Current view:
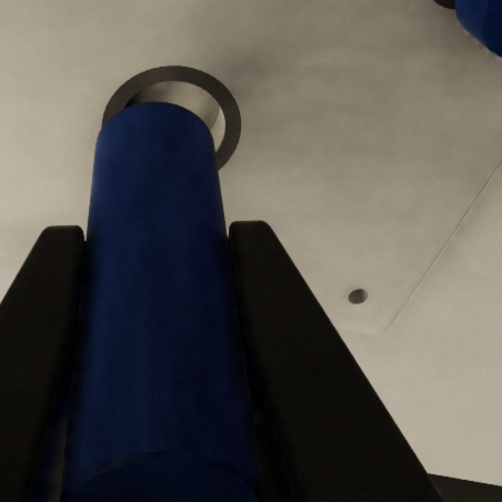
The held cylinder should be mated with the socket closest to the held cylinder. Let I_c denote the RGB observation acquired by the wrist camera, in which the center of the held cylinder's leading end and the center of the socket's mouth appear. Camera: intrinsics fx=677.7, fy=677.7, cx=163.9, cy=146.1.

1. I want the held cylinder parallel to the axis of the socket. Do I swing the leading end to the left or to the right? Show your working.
Leading end at (154, 150)
30 mm back along its center line: (158, 323)
If it were straight, that would be at (165, 304)
The difference has a component of 8.5 px to the left
At about 9.87 px/mm, that's 8.5 / 9.87 = 0.9 mm
Its rear end leans asin(0.9 / 30) = 2° that way, so its leading end points to the right
Final answer: left
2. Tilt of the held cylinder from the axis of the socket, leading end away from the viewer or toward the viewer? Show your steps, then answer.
If it were straight, the held cylinder would be seen about 31° from end-on
It's seen about 36° from end-on
Its rear end leans 36 - 31 = 5° away from the viewer, so its leading end points toward the viewer
Final answer: toward
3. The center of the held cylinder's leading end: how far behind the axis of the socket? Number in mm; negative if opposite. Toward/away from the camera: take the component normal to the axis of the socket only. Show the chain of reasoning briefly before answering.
Leading end at (154, 150), socket at (171, 130)
Gap along the axis ≈ 13.4 mm
Pushed straight in, it lands at (152, 105)
Its miss has a component of 26.2 px toward the viewer
Scale that way ≈ 5.6 px/mm
Offset = 26.2 / 5.6 = 4.7 mm
Final answer: -4.7
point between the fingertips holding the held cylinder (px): (145, 248)
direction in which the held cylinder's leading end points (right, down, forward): [-0.02, -0.59, 0.81]
